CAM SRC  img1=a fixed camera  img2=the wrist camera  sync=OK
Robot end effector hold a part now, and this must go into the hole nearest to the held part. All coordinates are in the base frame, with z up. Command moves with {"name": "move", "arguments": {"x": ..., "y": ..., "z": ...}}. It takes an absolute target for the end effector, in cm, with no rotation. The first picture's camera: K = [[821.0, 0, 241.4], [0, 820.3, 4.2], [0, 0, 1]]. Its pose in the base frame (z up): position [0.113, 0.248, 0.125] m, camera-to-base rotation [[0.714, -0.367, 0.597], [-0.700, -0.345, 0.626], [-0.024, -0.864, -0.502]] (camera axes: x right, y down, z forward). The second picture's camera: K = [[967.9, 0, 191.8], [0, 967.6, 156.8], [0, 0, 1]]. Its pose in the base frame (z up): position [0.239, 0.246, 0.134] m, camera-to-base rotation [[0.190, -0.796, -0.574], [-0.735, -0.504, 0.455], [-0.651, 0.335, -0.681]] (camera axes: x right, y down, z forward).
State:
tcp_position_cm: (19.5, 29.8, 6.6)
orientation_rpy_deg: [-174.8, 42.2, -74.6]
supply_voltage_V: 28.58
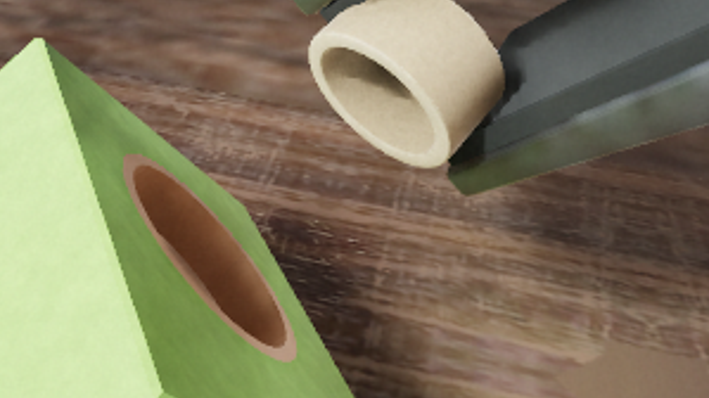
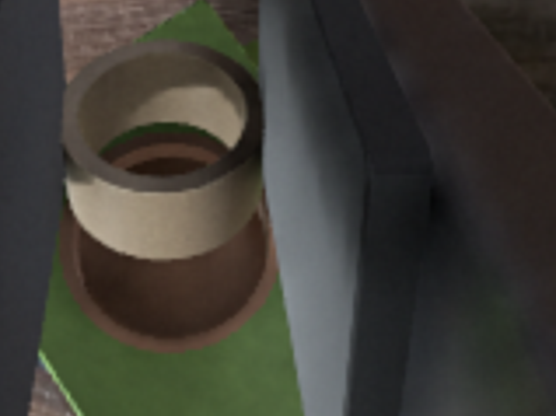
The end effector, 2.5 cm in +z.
{"name": "move", "arguments": {"x": 19.5, "y": 29.8, "z": 9.1}}
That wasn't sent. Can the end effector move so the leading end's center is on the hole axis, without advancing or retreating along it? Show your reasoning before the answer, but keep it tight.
Now at (19.5, 29.8, 6.6)
Move by (-0.1, -0.1, 0.1)
x: 19.5 - 0.1 = 19.4
y: 29.8 - 0.1 = 29.7
z: 6.6 + 0.1 = 6.7
Final answer: {"name": "move", "arguments": {"x": 19.4, "y": 29.7, "z": 6.7}}
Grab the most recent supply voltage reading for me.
28.58 V
